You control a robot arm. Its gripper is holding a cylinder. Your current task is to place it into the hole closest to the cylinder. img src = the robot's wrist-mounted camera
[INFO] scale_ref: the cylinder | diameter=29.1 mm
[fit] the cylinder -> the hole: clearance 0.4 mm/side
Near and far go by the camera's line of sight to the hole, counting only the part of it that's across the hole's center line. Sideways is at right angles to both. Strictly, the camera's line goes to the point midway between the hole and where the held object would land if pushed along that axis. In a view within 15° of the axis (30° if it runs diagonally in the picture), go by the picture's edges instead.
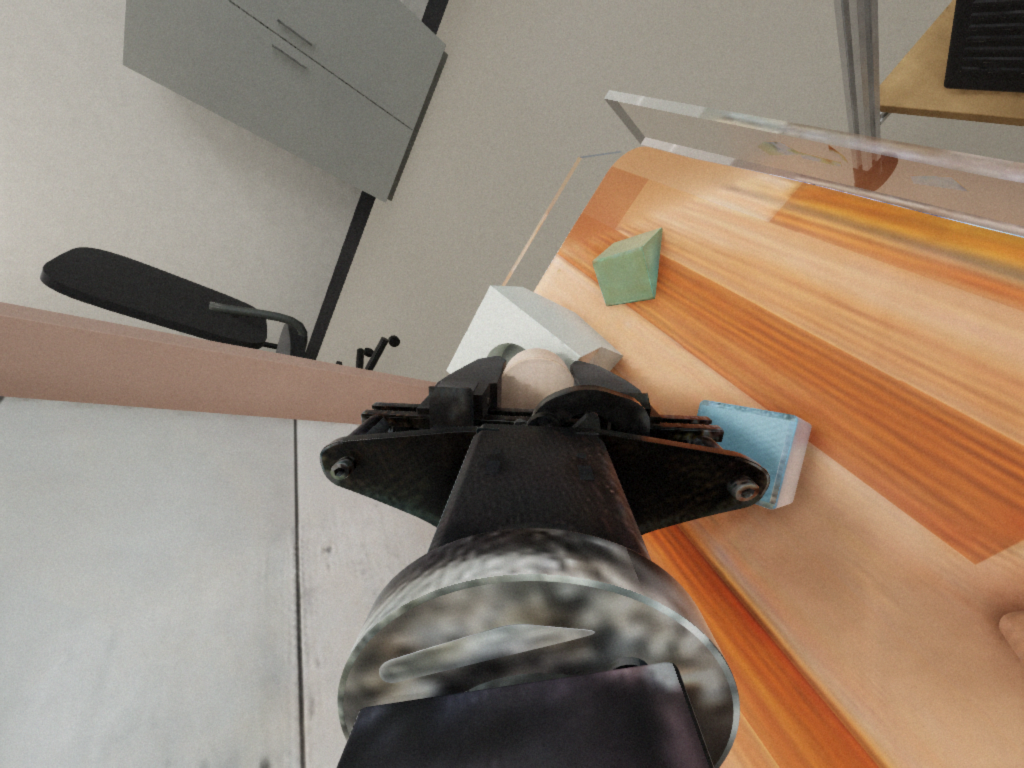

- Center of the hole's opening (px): (509, 374)
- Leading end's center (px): (536, 381)
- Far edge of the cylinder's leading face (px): (506, 397)
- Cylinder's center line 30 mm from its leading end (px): (536, 399)
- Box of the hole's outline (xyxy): [483, 343, 538, 404]
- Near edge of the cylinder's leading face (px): (566, 365)
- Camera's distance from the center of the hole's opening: 16.2 cm
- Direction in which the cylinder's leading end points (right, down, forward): [0.06, -0.21, 0.98]
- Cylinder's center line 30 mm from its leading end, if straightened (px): (500, 400)
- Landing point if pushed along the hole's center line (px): (544, 377)

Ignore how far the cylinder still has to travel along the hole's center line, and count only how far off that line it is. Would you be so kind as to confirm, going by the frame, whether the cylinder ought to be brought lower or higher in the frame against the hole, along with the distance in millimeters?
Higher, 8.0 mm

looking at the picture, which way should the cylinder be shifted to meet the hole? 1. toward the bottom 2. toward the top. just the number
2

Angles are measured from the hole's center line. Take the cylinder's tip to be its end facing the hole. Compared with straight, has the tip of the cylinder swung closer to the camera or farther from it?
farther

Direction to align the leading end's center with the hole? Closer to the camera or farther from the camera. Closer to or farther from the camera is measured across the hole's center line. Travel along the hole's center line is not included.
Farther

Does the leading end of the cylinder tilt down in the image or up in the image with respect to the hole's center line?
Up
